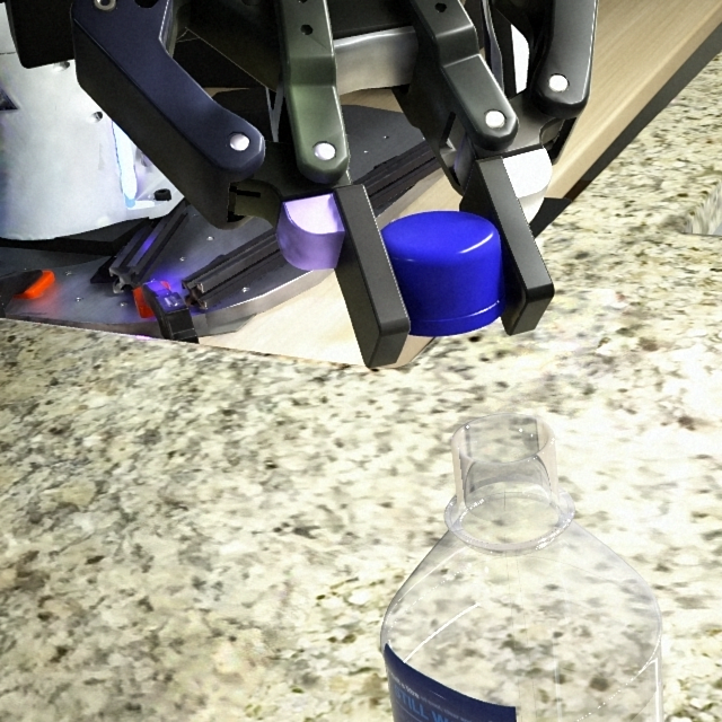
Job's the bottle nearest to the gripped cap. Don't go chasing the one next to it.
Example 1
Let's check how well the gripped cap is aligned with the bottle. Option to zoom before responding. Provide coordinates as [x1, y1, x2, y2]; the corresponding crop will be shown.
[240, 160, 670, 590]
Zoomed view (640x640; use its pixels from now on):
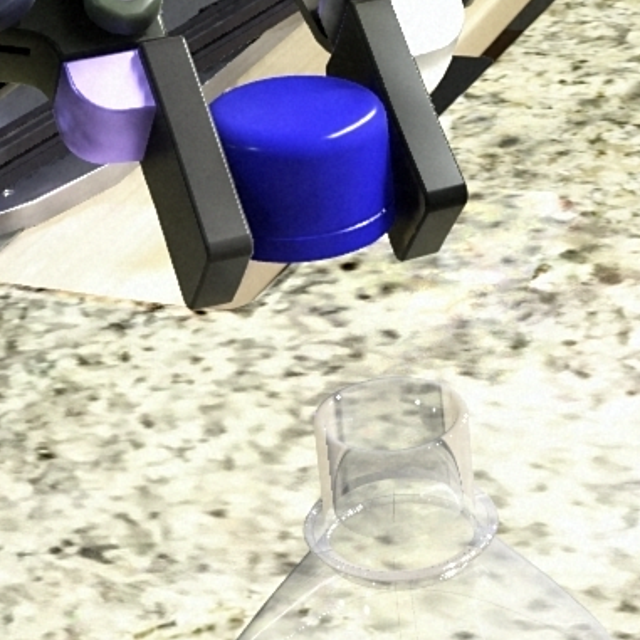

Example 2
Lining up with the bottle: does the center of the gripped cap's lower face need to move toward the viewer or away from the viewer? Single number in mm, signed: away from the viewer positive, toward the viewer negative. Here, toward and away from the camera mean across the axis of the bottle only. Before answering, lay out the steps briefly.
Lower end at (299, 221), bottle at (390, 415)
Gap along the axis ≈ 35.6 mm
Pushed straight on, it lands at (320, 417)
Its miss has a component of 3.9 px away from the viewer
Scale that way ≈ 3.13 px/mm
Offset = 3.9 / 3.13 = 1.2 mm
Answer: -1.2

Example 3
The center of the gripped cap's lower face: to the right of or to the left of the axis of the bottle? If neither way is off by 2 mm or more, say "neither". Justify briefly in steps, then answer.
Lower end at (299, 221), bottle at (390, 415)
Gap along the axis ≈ 35.6 mm
Pushed straight on, it lands at (320, 417)
Its miss has a component of 69.7 px to the left
Scale that way ≈ 6.15 px/mm
Offset = 69.7 / 6.15 = 11.3 mm
Answer: Left

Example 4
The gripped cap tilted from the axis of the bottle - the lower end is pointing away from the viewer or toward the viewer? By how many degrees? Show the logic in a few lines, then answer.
If it were straight, the gripped cap would be seen about 65° from end-on
It's seen about 65° from end-on
Its tail end leans 65 - 65 = 0°
Answer: 0 deg

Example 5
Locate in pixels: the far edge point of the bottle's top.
(385, 376)

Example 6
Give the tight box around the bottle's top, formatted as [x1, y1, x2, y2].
[313, 376, 468, 456]

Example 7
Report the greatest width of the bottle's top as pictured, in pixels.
155

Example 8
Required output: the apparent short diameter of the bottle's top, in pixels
79

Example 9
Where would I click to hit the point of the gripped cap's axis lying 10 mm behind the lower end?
(294, 162)

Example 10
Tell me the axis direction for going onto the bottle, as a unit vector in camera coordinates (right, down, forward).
[0.12, 0.88, 0.45]

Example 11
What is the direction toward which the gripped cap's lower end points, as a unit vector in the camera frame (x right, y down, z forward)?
[0.09, 0.89, 0.45]

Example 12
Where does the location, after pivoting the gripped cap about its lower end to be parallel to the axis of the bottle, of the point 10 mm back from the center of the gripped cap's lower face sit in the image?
(292, 163)
